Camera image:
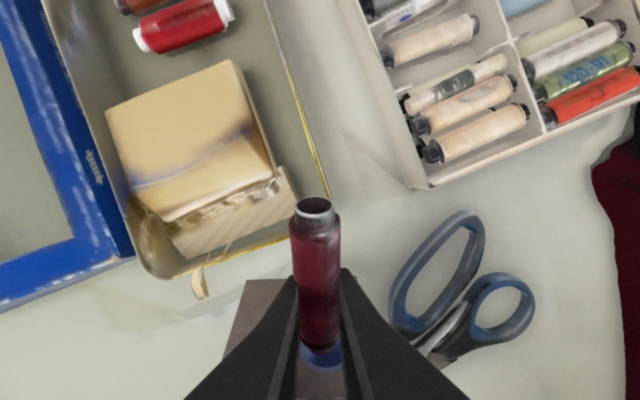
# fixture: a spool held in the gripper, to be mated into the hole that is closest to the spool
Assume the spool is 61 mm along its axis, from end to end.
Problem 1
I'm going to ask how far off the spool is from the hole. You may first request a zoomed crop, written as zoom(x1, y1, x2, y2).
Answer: zoom(210, 180, 430, 400)
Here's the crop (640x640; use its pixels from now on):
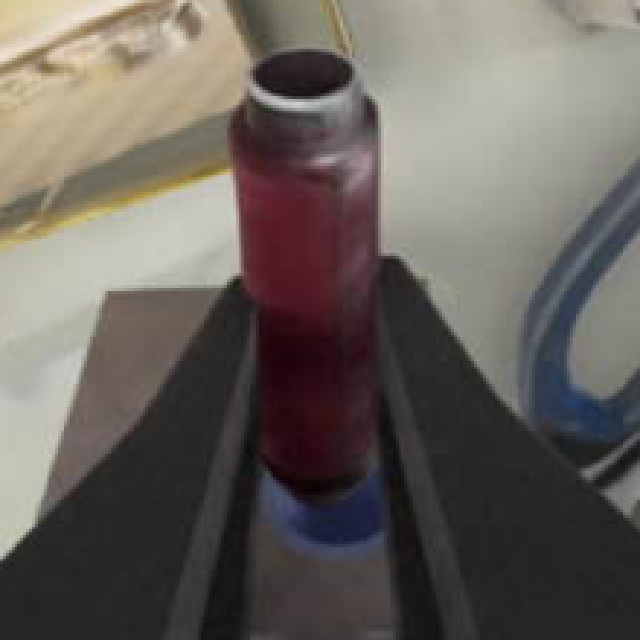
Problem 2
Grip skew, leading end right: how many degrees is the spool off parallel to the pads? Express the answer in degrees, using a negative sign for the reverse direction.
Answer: 1.0
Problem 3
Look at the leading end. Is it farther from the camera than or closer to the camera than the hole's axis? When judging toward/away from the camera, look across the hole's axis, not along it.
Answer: Closer
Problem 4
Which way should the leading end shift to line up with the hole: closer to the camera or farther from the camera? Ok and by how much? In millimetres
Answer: Farther, 2.6 mm
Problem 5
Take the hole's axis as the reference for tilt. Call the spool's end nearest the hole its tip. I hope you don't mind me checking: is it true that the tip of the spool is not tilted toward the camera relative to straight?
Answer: Yes
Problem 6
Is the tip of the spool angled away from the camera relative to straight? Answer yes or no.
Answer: yes
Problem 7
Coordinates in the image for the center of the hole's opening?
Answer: (338, 489)
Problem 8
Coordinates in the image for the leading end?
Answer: (321, 469)
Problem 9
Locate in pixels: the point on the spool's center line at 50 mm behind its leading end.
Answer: (307, 158)
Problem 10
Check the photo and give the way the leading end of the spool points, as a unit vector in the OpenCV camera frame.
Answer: [0.03, 0.88, 0.48]
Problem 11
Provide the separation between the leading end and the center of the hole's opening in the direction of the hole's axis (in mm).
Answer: 7.0 mm
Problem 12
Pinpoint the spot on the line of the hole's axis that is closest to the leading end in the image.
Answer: (336, 452)
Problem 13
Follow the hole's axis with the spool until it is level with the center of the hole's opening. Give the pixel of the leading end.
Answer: (323, 506)
